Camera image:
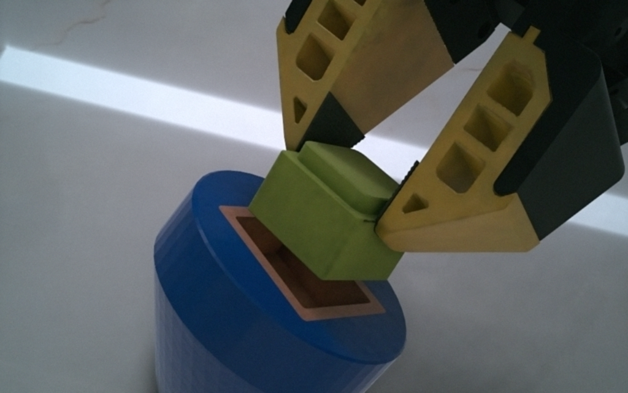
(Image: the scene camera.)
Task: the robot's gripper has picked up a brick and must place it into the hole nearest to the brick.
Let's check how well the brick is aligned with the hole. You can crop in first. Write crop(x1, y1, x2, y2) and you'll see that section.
crop(210, 110, 490, 390)
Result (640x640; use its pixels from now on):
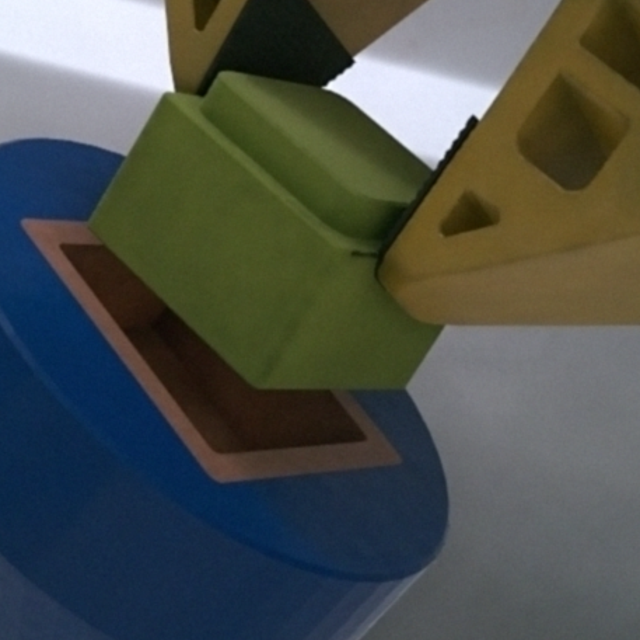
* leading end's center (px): (247, 308)
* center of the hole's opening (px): (216, 344)
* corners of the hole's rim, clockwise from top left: (55, 242), (217, 248), (370, 441), (215, 454)
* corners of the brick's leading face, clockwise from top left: (82, 223), (241, 238), (407, 390), (253, 390)
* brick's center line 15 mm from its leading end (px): (310, 206)
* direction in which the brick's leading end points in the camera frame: [-0.49, 0.82, 0.30]
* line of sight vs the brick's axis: 70°
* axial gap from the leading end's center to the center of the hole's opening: 6 mm
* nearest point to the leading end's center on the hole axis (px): (246, 309)
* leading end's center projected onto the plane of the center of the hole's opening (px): (217, 343)

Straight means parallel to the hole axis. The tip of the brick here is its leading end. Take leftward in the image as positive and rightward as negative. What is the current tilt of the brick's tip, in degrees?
-8°

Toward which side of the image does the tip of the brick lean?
Right

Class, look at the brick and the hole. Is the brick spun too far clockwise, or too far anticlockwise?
clockwise

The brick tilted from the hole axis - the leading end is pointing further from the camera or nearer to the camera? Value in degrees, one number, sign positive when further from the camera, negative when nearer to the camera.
-4

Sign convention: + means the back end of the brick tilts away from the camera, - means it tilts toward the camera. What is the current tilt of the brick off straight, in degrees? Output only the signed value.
+4
